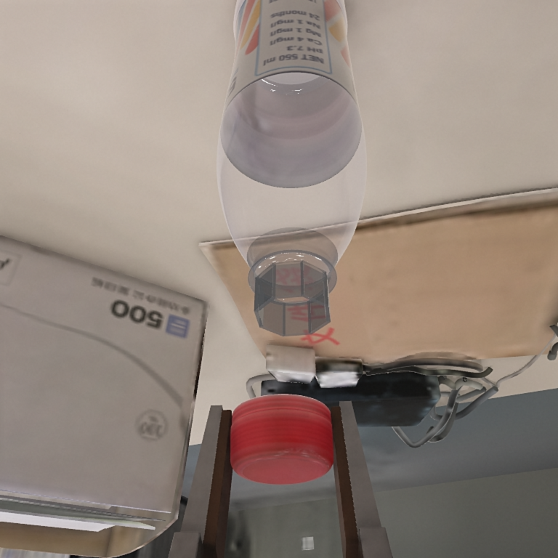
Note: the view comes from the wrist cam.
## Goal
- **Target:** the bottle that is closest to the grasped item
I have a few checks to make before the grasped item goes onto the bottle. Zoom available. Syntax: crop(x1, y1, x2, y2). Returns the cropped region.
crop(170, 260, 430, 520)
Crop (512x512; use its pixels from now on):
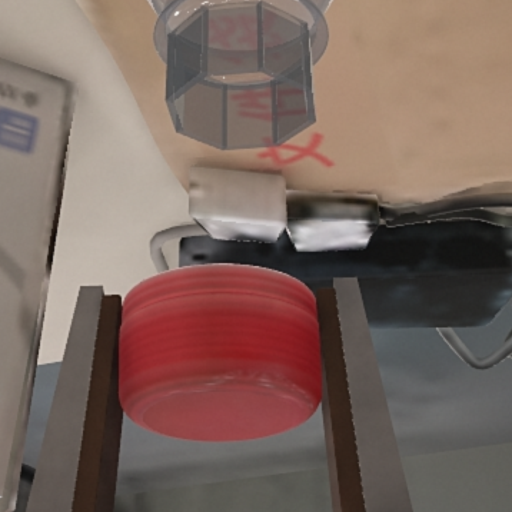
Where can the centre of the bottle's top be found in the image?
[241, 111]
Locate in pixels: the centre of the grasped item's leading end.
[219, 304]
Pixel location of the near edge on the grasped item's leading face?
[218, 262]
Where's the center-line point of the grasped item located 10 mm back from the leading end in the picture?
[220, 364]
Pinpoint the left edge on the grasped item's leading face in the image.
[123, 305]
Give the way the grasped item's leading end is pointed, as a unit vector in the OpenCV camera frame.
[-0.01, -0.79, 0.61]
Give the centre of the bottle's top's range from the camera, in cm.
17.6 cm
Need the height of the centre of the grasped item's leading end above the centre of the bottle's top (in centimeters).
3.03
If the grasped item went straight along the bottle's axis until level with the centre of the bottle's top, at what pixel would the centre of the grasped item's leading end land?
[220, 146]
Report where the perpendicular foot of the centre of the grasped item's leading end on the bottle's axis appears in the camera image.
[243, 274]
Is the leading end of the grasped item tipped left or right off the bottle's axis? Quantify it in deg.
1 degree left
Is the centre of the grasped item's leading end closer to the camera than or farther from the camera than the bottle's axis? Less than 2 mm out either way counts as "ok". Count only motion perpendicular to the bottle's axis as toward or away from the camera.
Farther
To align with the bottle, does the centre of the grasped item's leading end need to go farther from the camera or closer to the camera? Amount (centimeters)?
1.18 cm closer
